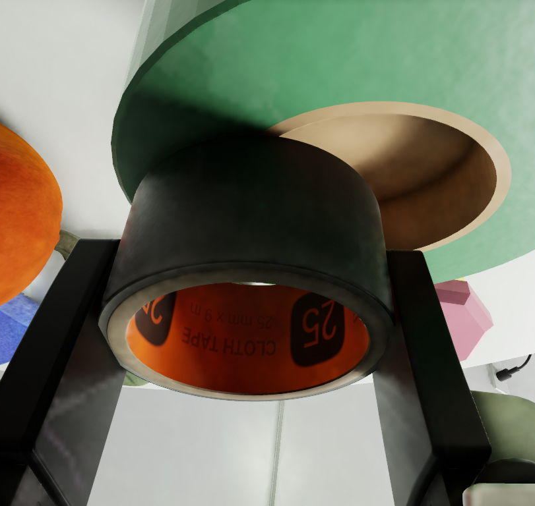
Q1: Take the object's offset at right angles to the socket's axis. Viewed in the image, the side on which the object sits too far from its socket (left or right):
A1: Left
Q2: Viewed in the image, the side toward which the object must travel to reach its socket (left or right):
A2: Right
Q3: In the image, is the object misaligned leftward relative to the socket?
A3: Yes
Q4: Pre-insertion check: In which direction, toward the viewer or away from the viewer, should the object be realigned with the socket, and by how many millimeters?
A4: Toward the viewer, 3.3 mm
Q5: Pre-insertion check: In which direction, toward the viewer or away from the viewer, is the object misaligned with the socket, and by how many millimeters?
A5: Away from the viewer, 3.3 mm
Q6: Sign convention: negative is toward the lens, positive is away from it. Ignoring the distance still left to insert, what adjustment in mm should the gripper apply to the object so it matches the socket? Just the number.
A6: -3.3
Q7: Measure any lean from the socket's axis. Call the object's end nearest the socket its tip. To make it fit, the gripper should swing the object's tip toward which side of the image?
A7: Right
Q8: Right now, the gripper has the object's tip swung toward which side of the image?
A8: Left
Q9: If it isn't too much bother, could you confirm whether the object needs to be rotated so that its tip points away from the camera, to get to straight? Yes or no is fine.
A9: No
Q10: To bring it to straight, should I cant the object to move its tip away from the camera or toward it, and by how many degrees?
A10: Tip toward the camera, 11°
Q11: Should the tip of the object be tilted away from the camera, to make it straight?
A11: No
